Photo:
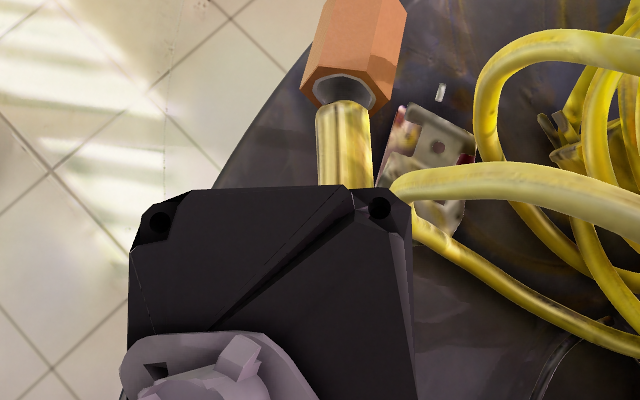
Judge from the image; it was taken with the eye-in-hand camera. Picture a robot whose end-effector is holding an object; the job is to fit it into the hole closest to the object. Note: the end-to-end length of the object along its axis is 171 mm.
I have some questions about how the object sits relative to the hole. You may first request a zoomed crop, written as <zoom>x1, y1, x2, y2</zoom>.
<zoom>240, 40, 410, 210</zoom>
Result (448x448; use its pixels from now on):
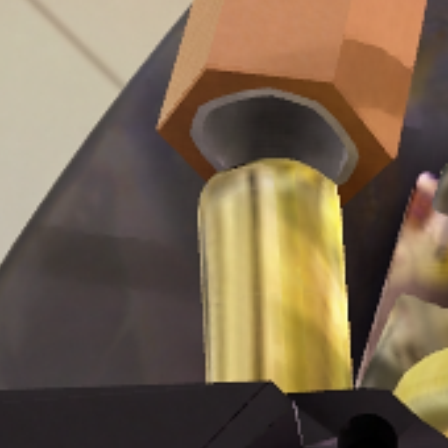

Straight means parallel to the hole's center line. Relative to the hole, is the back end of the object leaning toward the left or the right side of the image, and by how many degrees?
Toward the right side, 16 degrees

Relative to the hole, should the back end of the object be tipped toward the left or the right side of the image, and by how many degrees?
Toward the left side, 16 degrees

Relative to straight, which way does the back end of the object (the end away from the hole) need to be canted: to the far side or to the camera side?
Camera side

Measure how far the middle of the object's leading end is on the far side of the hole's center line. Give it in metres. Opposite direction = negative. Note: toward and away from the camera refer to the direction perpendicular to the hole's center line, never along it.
-0.0003

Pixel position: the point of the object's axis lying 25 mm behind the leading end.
x=277, y=354

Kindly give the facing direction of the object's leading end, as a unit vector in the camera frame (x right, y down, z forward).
[-0.05, -0.98, 0.18]

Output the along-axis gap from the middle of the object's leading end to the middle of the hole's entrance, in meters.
0.0039 m

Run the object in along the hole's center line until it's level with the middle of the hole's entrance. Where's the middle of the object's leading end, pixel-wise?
x=271, y=143

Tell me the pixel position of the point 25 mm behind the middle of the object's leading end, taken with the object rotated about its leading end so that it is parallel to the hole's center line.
x=226, y=329
